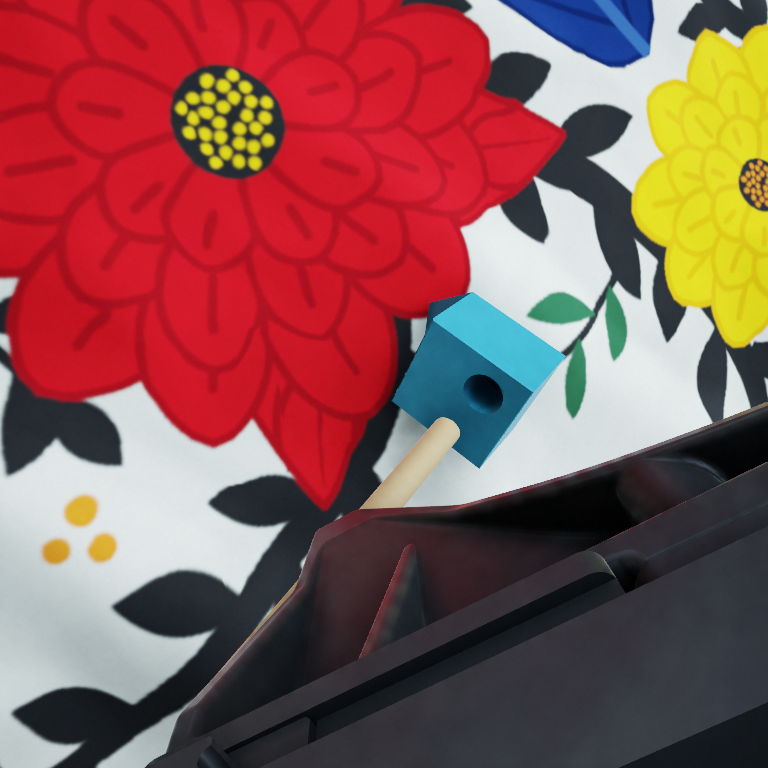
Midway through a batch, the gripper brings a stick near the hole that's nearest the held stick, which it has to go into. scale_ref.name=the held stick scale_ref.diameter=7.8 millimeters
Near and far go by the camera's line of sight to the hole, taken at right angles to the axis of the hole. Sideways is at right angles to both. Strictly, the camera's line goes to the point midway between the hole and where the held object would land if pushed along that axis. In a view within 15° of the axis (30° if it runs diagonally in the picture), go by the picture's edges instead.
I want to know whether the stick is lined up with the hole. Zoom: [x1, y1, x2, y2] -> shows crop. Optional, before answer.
[380, 340, 550, 510]
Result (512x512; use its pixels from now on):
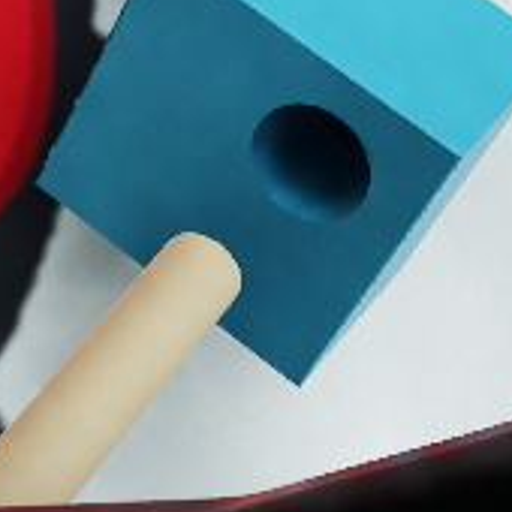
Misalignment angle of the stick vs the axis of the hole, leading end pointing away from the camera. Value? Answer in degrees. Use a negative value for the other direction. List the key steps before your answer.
Leading end at (206, 264)
20 mm back along its center line: (87, 407)
If it were straight, that would be at (92, 373)
The difference has a component of 30.8 px away from the camera
At about 8.39 px/mm, that's 30.8 / 8.39 = 3.7 mm
Its back end leans asin(3.7 / 20) = 11° that way, so its leading end points towards the camera
So: -11
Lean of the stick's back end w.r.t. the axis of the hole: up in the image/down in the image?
Down
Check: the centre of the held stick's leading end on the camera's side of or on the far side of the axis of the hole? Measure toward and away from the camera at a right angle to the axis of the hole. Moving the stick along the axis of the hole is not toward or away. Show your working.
Leading end at (206, 264), hole at (309, 163)
Gap along the axis ≈ 15.2 mm
Pushed straight in, it lands at (280, 192)
Its miss has a component of 41.6 px away from the camera
Scale that way ≈ 8.41 px/mm
Offset = 41.6 / 8.41 = 4.9 mm
So: Far side
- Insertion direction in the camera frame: [0.55, -0.40, 0.74]
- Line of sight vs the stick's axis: 51°
